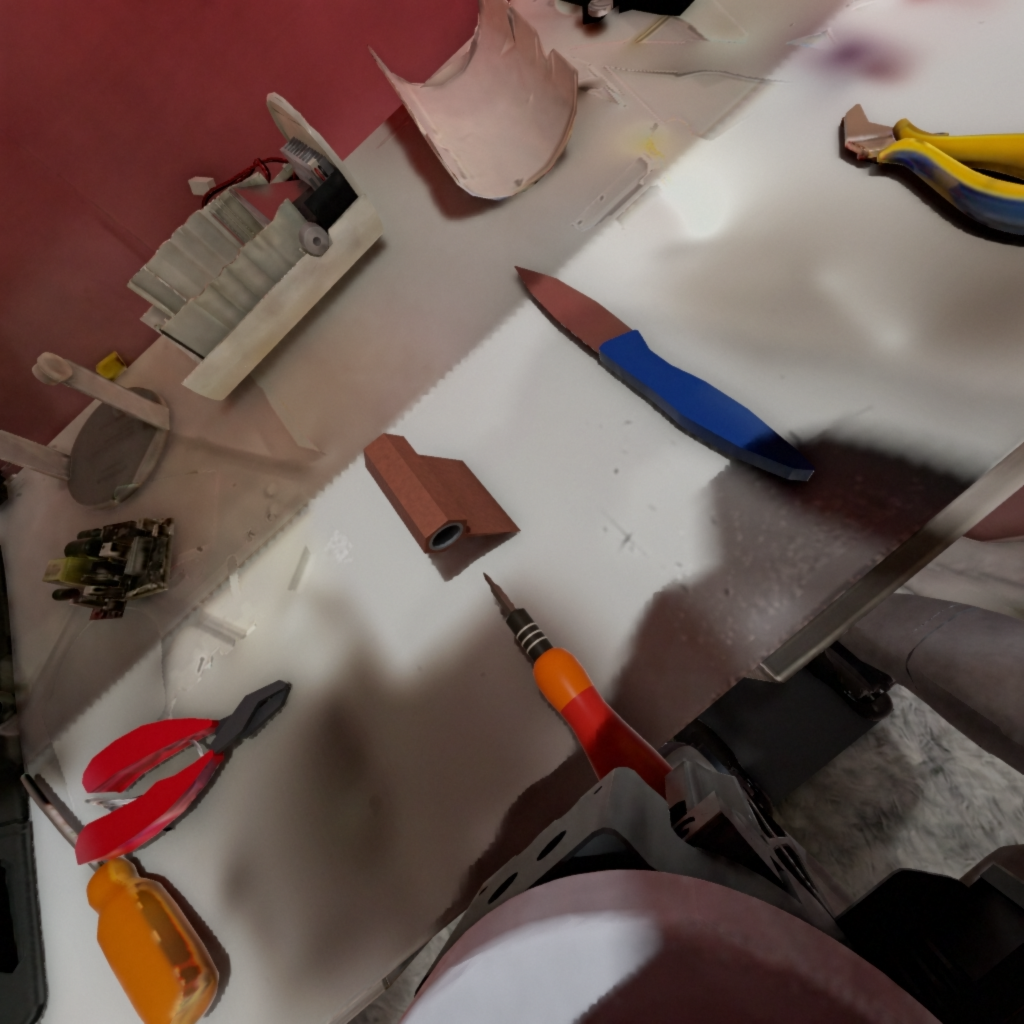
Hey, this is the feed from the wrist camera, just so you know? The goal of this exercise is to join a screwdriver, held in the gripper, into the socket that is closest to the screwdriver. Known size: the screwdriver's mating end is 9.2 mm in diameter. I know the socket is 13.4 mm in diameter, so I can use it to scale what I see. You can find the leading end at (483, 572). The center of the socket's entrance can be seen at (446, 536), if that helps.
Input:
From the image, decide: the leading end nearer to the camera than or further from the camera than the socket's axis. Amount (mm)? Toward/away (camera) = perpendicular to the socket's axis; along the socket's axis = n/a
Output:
5 mm further
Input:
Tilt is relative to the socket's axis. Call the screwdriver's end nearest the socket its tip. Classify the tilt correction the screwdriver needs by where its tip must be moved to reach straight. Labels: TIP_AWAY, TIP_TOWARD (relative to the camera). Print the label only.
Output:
TIP_TOWARD
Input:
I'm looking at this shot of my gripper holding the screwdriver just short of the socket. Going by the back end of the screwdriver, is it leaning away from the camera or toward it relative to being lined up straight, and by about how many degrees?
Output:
Toward the camera, 5°
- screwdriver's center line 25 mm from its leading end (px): (518, 620)
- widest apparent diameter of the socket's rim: 32 px
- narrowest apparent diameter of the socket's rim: 15 px
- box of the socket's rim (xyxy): [432, 525, 460, 547]
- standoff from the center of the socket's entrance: 21 mm
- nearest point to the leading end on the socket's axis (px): (473, 574)
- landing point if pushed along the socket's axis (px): (456, 536)
